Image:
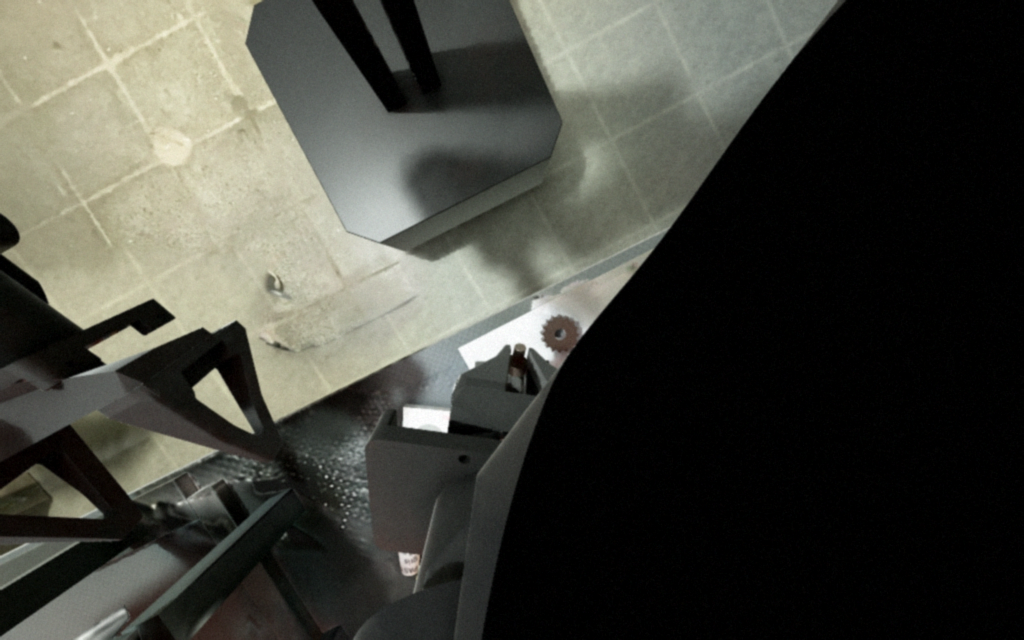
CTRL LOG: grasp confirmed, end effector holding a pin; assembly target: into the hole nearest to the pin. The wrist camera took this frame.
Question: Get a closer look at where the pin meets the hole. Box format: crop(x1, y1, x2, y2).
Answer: crop(460, 330, 560, 430)
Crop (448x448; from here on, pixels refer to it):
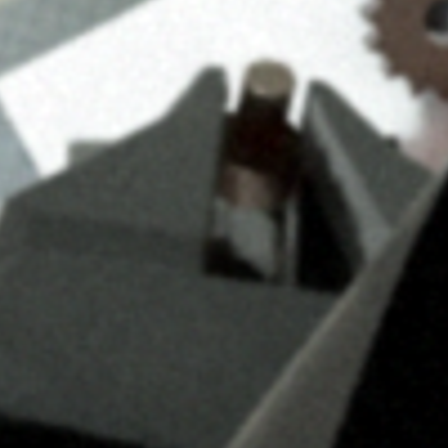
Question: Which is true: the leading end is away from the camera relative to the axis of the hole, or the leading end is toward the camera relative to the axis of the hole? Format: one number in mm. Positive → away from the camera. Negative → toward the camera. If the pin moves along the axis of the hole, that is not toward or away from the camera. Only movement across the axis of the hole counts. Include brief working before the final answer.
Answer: Leading end at [249, 176], hole at [233, 245]
Gap along the axis ≈ 18.6 mm
Pushed straight in, it lands at [233, 261]
Its miss has a component of 16.6 px toward the camera
Scale that way ≈ 5.13 px/mm
Offset = 16.6 / 5.13 = 3.2 mm
Answer: -3.2
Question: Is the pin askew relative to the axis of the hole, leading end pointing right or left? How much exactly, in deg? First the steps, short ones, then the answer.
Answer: Leading end at [249, 176]
10 mm back along its center line: [260, 127]
If it were straight, that would be at [259, 126]
The difference has a component of 0.9 px right
At about 7.27 px/mm, that's 0.9 / 7.27 = 0.1 mm
Its rear end leans asin(0.1 / 10) = 1° that way, so its leading end points left
Answer: Left, 1 deg
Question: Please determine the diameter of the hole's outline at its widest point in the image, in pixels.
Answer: 103 px
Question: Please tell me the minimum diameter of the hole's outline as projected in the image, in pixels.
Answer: 79 px
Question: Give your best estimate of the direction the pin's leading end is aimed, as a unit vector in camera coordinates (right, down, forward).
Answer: [-0.13, 0.78, 0.62]
